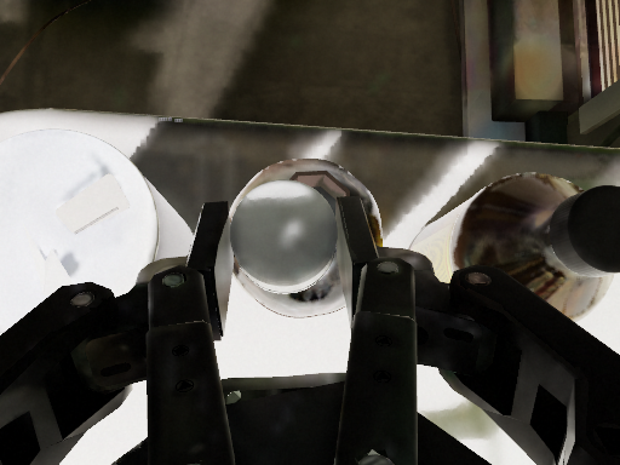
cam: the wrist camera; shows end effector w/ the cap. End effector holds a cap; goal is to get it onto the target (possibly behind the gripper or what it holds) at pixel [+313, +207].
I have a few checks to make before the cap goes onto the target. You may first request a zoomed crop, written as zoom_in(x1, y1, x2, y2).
zoom_in(180, 100, 460, 380)
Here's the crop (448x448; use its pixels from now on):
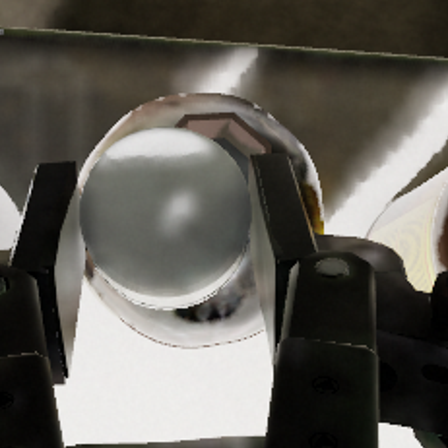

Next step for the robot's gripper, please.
Shift the cap 9.1 mm to the right and 12.4 mm toward the top of the picture. Then push it straight on.
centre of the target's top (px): (213, 171)
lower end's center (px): (167, 227)
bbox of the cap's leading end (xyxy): [87, 149, 247, 308]
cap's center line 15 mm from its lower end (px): (167, 215)
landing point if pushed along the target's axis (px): (167, 232)
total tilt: 1 degree
